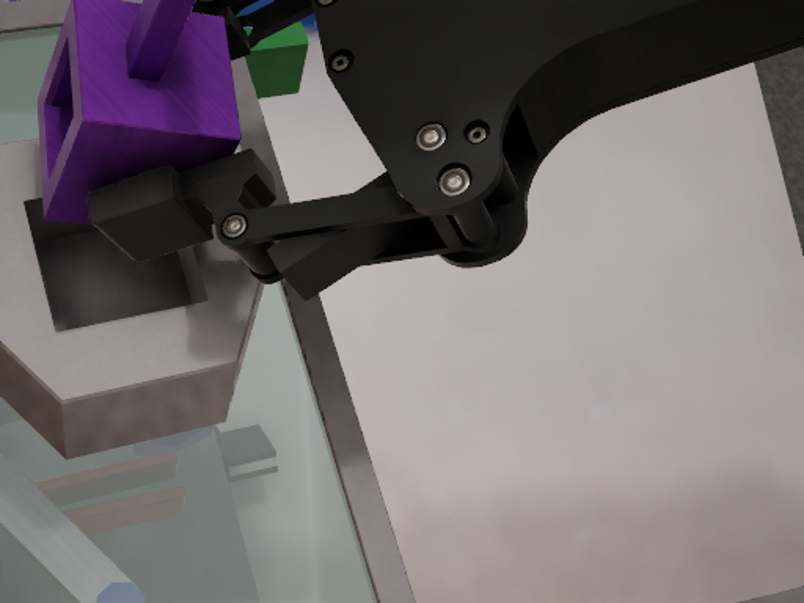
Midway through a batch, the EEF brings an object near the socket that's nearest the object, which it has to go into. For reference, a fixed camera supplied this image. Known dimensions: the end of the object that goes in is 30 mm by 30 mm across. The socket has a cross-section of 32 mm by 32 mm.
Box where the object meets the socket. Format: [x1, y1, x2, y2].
[0, 20, 470, 490]
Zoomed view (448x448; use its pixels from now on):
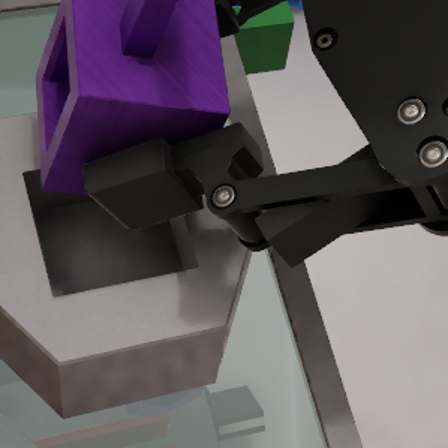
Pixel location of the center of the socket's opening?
(110, 219)
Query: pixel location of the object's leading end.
(107, 139)
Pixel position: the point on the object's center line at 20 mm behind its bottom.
(132, 85)
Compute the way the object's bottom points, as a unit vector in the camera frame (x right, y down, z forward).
[-0.42, 0.48, 0.77]
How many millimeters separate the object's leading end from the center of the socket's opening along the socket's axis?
11.4 mm
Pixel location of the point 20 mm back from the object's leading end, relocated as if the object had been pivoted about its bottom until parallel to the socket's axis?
(108, 86)
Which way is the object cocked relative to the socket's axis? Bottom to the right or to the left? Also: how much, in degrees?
13.9° left
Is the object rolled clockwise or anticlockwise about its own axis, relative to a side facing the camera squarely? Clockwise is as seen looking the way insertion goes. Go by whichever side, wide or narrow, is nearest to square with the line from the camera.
anticlockwise
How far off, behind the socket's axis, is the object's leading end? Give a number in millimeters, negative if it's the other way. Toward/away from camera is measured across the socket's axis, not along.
+13.6
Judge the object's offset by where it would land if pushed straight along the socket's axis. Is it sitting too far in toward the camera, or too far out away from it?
Too far out away from it
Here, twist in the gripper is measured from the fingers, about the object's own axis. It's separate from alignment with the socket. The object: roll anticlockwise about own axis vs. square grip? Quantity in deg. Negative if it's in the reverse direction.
-1.3
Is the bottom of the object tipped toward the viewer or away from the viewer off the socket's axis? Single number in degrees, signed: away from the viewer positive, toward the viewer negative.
-2.9
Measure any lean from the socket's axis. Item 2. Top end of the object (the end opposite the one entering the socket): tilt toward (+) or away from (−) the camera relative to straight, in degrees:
-2.9°
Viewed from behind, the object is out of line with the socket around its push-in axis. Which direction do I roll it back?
Counterclockwise
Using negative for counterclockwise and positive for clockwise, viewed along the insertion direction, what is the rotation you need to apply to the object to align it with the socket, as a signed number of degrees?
-9.3°
